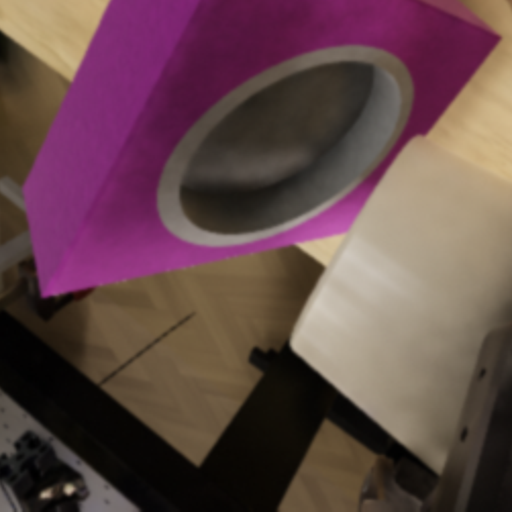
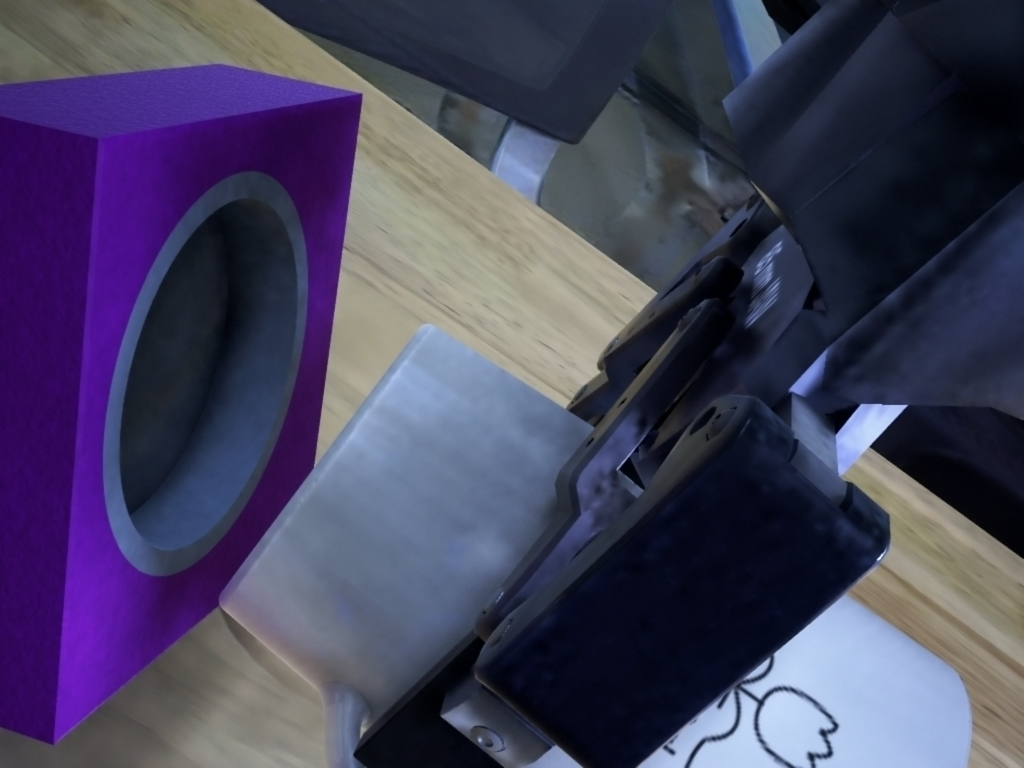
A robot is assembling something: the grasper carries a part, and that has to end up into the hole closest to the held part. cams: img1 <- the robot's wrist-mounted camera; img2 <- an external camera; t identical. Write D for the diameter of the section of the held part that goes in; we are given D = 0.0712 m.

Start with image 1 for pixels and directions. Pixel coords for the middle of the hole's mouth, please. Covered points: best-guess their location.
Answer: (305, 154)
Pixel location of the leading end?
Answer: (358, 231)
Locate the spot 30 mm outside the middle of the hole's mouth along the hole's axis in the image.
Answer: (354, 230)
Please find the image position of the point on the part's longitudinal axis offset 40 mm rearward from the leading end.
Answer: (474, 306)
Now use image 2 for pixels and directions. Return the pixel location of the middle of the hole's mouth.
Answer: (218, 375)
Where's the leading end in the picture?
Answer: (321, 458)
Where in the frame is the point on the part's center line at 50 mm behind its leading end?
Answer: (524, 607)
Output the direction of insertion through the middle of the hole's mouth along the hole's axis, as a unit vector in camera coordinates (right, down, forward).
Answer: [-0.94, -0.24, 0.22]
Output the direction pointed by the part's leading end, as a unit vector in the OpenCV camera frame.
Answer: [-0.80, -0.60, -0.07]
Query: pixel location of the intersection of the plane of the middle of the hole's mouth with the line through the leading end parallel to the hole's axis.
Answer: (199, 425)
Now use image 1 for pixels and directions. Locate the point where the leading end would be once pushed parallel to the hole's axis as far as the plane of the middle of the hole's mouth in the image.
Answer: (317, 166)
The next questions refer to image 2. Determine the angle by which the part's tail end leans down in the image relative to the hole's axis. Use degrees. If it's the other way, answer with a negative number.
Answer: +21
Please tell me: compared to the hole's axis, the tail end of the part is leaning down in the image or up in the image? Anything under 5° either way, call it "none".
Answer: Down
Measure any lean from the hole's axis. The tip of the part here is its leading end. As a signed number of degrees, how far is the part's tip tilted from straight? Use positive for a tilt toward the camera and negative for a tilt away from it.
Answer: +19°
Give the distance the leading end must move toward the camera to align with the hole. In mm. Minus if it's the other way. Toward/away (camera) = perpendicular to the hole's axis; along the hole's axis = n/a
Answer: -2.0
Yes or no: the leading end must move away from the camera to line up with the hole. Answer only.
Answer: Yes
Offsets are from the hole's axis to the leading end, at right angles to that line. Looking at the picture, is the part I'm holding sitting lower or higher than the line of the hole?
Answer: lower
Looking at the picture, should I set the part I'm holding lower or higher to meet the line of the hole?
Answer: higher
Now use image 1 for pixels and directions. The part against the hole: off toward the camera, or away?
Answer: away
